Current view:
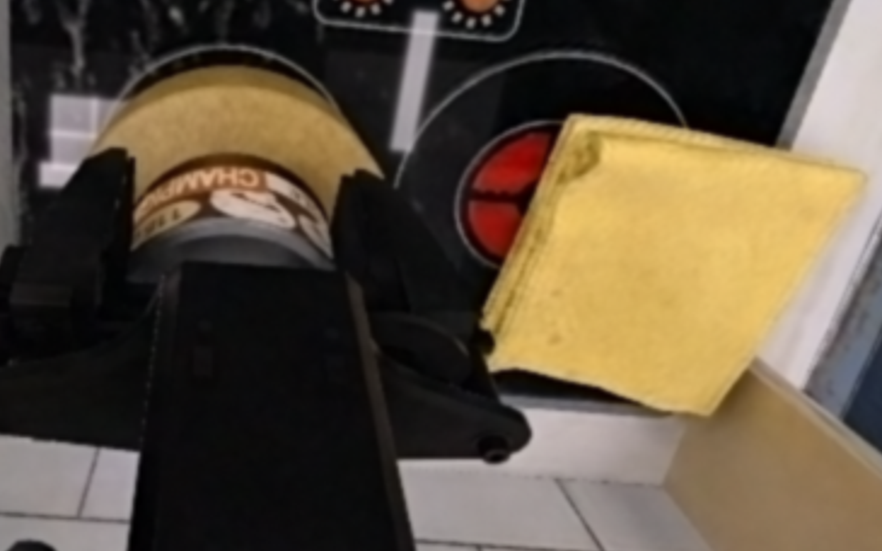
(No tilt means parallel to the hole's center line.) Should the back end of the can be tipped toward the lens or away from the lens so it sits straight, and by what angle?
Toward the lens, 8°

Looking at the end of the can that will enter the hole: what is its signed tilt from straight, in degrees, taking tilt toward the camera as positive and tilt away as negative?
8°

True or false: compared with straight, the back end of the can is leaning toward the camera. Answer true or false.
false
